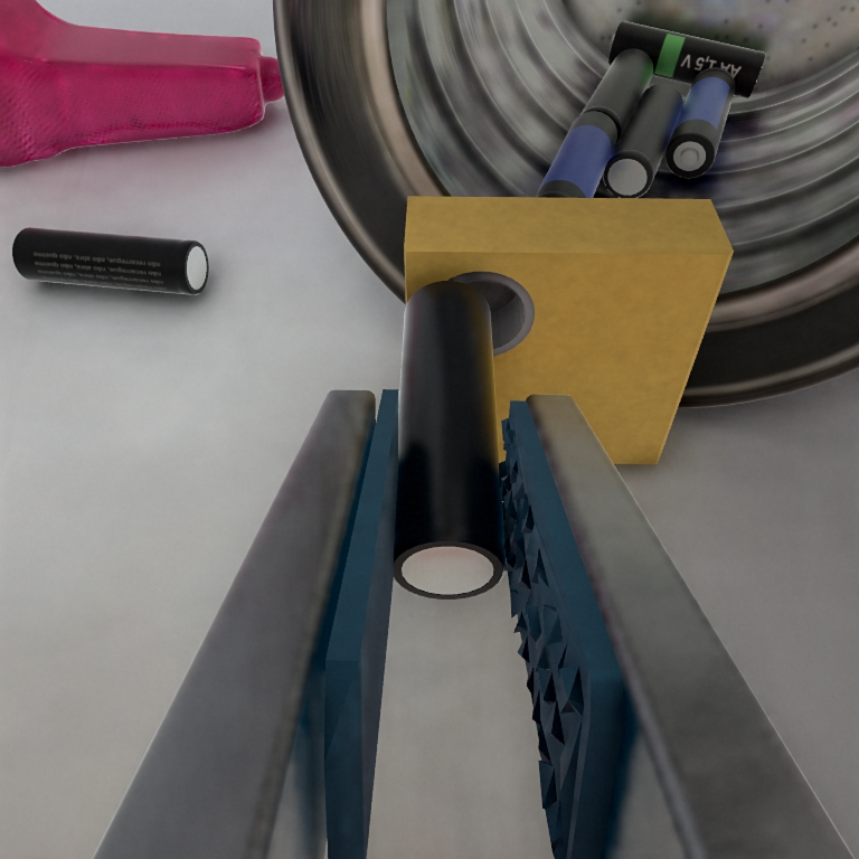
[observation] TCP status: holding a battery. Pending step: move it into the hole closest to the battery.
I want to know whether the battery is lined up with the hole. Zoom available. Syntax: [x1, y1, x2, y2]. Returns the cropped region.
[120, 140, 570, 590]
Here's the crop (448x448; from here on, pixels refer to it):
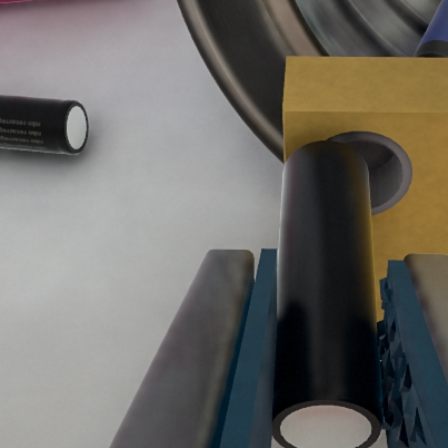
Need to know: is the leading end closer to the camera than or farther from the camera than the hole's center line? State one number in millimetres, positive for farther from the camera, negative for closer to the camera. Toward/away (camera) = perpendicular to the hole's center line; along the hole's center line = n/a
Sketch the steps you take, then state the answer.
Leading end at [325, 167], hole at [357, 176]
Gap along the axis ≈ 1.0 mm
Pushed straight in, it lands at [325, 164]
Its miss has a component of 13.2 px closer to the camera
Scale that way ≈ 4.67 px/mm
Offset = 13.2 / 4.67 = 2.8 mm
=> -2.8
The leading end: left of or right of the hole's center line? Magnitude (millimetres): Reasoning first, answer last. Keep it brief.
Leading end at [325, 167], hole at [357, 176]
Gap along the axis ≈ 1.0 mm
Pushed straight in, it lands at [325, 164]
Its miss has a component of 31.4 px left
Scale that way ≈ 5.9 px/mm
Offset = 31.4 / 5.9 = 5.3 mm
=> Left, 5.3 mm
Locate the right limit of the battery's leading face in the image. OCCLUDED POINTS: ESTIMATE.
[366, 166]
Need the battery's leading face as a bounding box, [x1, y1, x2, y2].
[285, 134, 366, 198]
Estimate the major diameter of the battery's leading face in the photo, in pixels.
81 px
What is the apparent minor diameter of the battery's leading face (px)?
64 px
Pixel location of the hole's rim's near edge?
[357, 138]
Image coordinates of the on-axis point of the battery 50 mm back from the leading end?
[325, 427]
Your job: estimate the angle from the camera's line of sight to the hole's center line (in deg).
39 deg
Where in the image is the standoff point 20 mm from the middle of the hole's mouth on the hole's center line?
[360, 260]
